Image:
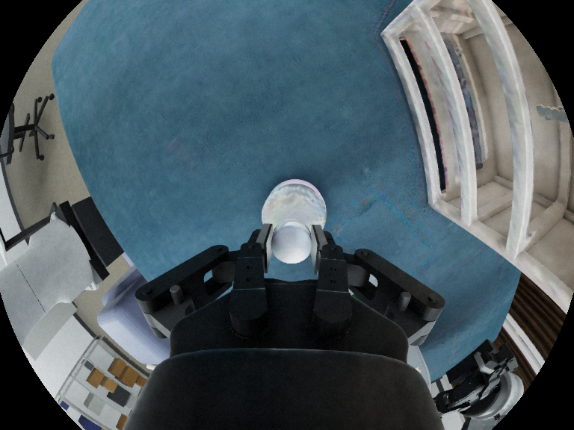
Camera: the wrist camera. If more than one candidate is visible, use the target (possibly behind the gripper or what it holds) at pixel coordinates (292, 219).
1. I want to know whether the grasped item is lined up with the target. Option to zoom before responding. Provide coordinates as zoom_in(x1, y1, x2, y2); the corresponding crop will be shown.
zoom_in(230, 130, 360, 260)
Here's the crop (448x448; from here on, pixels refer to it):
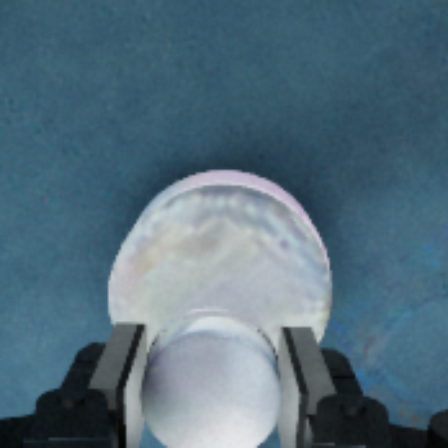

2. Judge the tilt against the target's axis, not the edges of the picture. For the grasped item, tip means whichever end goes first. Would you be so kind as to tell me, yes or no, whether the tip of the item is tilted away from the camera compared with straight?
Yes

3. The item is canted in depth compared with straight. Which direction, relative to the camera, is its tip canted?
Away from the camera

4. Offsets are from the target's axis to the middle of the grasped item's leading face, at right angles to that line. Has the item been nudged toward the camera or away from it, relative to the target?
Away from it
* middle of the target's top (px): (216, 307)
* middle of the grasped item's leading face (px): (212, 366)
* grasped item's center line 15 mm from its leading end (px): (211, 393)
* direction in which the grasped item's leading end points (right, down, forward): [0.04, -0.28, 0.96]
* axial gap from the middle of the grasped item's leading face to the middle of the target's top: 25.5 mm
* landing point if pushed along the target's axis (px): (214, 322)
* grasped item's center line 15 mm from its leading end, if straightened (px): (211, 398)
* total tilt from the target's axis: 5°
